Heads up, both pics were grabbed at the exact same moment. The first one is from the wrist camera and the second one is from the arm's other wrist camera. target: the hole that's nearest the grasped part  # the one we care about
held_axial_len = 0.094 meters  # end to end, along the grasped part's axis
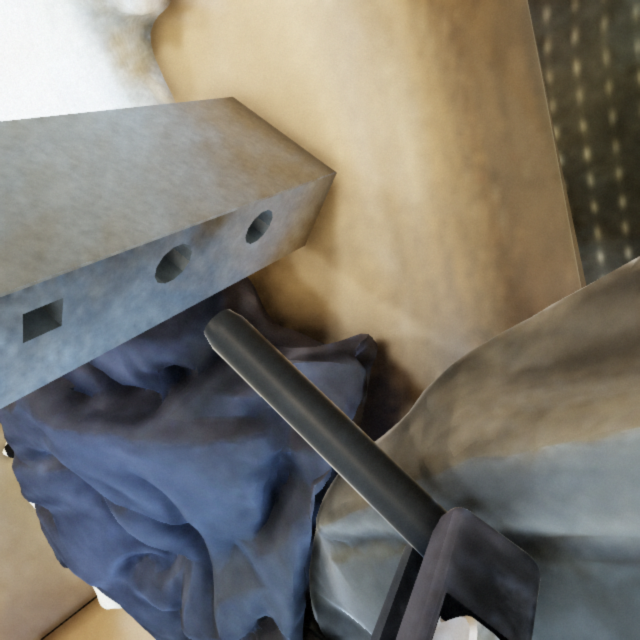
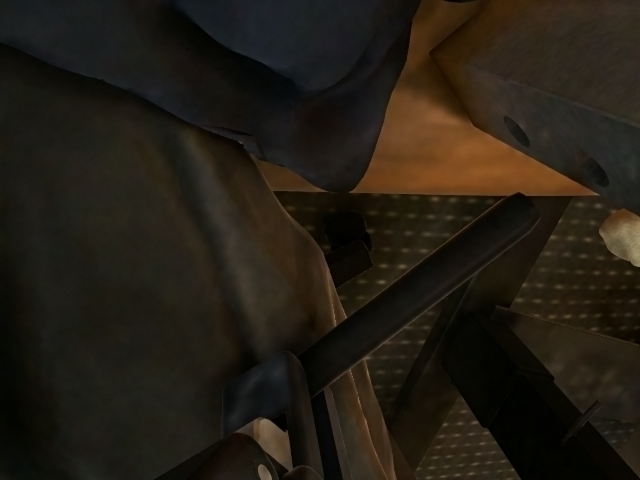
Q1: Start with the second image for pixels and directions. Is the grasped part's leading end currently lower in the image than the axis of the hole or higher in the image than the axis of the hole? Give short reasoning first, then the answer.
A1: Leading end at (528, 205), hole at (591, 168)
Gap along the axis ≈ 18.9 mm
Pushed straight in, it lands at (589, 158)
Its miss has a component of 8.8 px toward the top of the picture
Scale that way ≈ 4.02 px/mm
Offset = 8.8 / 4.02 = 2.2 mm
=> Higher
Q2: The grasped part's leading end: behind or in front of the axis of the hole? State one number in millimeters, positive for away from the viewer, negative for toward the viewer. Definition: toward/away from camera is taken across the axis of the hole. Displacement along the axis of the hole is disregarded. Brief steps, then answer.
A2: The second image: leading end at (528, 205), hole at (591, 168)
The first image: leading end at (217, 322), hole at (173, 264)
Let g be the gap along the axis, d the offset away from the second image's camera, and s the offset downward in the second image
s ≈ -2.2 mm
In the second image it looks 16.6 mm out along the axis: 0.95 g + 0.31 d = 16.6
In the first image it looks 4.3 mm across the axis (down is positive): -1.0 d - 0.08 s = 4.3
Solving: g = 18.8 mm, d = -4.1 mm
=> -4.1
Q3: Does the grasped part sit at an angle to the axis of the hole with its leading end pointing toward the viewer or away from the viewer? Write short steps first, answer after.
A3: If it were straight, the grasped part would be seen about 78° from end-on
It's seen about 74° from end-on
Its rear end leans 78 - 74 = 4° toward the viewer, so its leading end points away from the viewer
=> Away
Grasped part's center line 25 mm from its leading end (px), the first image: (286, 389)
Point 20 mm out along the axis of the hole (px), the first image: (229, 310)
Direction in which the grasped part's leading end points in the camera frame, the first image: [-0.72, -0.66, 0.22]
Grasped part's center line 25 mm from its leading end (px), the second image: (449, 265)
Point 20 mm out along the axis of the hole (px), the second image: (527, 217)
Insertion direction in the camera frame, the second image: [0.78, -0.62, -0.11]
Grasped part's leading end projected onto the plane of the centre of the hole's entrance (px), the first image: (165, 278)
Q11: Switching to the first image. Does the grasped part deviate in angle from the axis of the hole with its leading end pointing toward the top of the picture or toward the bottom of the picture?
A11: Up
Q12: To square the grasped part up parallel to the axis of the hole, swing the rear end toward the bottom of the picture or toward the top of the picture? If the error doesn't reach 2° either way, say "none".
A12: Up
